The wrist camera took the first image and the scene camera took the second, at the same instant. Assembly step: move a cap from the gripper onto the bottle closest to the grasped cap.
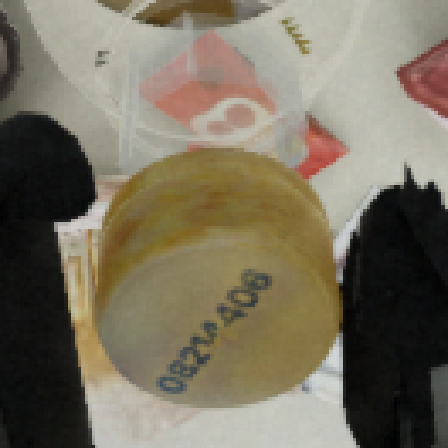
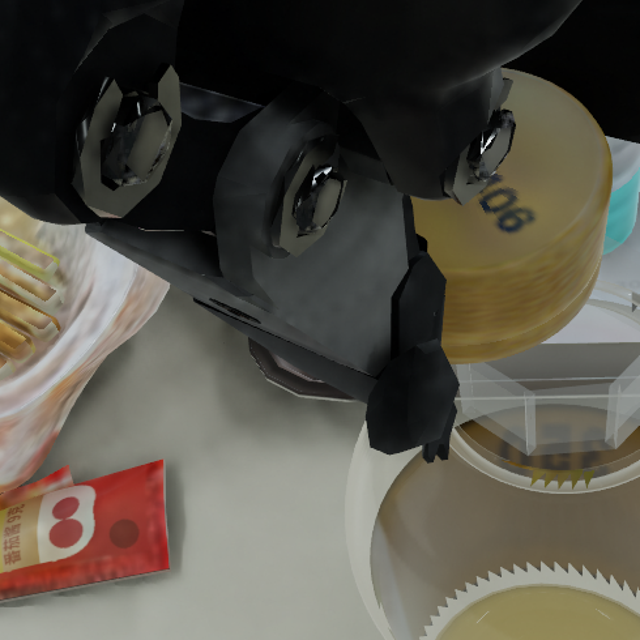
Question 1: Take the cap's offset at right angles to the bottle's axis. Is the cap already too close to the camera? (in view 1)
No
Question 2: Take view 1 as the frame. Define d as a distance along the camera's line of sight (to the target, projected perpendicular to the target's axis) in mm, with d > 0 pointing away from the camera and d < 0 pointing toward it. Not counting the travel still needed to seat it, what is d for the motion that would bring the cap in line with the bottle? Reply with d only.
-11.7
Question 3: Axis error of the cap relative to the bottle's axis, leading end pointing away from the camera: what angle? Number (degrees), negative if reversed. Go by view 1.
3
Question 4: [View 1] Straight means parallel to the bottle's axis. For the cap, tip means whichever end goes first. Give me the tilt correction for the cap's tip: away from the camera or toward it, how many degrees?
Toward the camera, 3°
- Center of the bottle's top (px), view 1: (212, 147)
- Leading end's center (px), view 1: (215, 239)
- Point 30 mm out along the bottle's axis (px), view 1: (222, 328)
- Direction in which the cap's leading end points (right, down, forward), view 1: [0.02, -0.56, 0.83]
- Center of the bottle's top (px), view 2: (558, 311)
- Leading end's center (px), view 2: (458, 256)
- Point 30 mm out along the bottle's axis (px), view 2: (563, 135)
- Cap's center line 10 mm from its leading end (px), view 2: (458, 205)
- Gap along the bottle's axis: 4.0 mm
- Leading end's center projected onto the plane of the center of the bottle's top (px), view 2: (459, 275)
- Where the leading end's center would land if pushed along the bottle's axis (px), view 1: (213, 218)
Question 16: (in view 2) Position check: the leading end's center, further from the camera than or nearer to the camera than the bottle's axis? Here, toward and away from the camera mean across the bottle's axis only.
Further
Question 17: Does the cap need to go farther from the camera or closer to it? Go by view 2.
Closer to the camera, by 5.7 mm.
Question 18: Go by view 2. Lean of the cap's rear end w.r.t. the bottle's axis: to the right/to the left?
Right
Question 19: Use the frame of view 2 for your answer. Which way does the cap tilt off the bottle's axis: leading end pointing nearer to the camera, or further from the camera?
Further
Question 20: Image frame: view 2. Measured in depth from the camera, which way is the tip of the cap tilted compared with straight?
Away from the camera
